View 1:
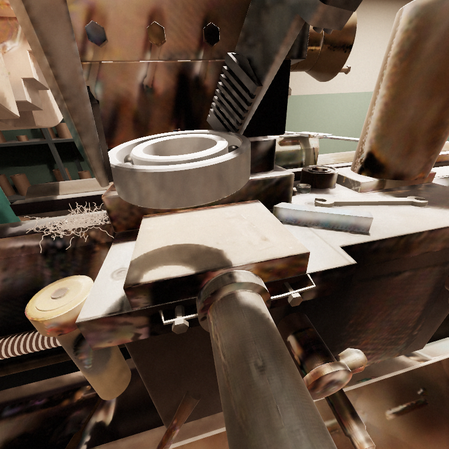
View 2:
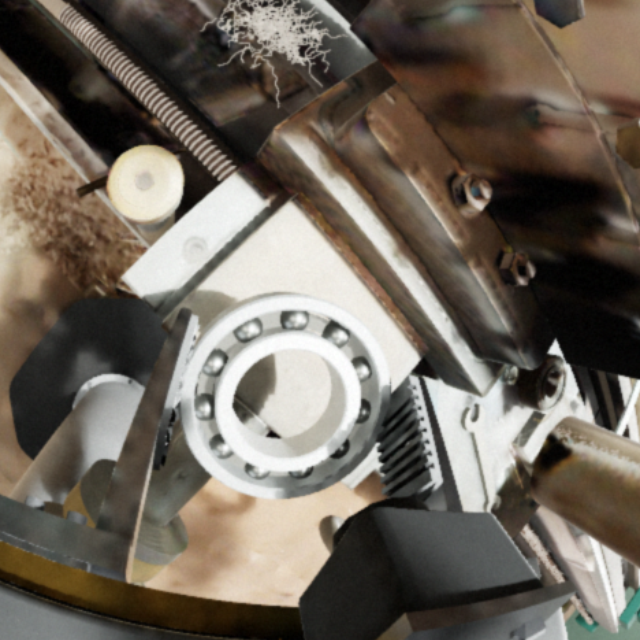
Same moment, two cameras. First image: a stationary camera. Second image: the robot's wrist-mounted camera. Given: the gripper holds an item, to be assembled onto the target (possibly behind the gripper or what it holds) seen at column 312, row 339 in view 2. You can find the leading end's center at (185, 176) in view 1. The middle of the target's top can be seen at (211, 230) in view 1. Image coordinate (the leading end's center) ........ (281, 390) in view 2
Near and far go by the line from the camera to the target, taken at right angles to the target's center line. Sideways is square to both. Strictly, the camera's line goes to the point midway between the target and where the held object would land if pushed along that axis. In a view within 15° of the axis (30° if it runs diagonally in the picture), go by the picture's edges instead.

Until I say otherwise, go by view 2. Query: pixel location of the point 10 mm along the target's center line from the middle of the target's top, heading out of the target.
(319, 342)

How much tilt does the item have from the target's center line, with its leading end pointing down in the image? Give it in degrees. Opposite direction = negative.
-5

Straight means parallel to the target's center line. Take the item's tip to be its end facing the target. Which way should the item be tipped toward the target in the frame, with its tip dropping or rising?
dropping

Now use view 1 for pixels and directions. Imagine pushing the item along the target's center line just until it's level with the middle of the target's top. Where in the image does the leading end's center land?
(197, 255)

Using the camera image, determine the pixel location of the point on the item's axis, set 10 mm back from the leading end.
(182, 158)

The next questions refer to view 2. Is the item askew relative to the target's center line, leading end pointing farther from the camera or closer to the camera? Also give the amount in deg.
3° farther

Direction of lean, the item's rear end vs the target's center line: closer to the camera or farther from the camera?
closer

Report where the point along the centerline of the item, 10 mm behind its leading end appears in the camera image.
(286, 400)

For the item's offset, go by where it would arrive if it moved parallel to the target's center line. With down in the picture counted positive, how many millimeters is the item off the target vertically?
25.1 mm

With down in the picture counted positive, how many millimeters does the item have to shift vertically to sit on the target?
-25.1 mm

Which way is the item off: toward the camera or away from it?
Toward the camera, 22.1 mm.

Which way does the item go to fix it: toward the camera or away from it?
Away from the camera, 22.1 mm.

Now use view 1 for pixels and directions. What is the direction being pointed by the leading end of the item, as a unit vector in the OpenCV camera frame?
[0.06, 0.81, 0.58]

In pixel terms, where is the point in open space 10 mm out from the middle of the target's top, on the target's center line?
(210, 219)

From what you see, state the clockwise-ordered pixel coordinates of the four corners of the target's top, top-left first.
(142, 215), (258, 199), (312, 251), (121, 288)

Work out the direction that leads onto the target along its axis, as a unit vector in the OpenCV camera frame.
[0.05, 0.87, 0.48]

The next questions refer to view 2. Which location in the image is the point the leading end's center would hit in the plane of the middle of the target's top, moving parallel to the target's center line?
(251, 362)

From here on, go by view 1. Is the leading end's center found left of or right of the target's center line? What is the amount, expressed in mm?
12.4 mm left

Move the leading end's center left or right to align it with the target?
right
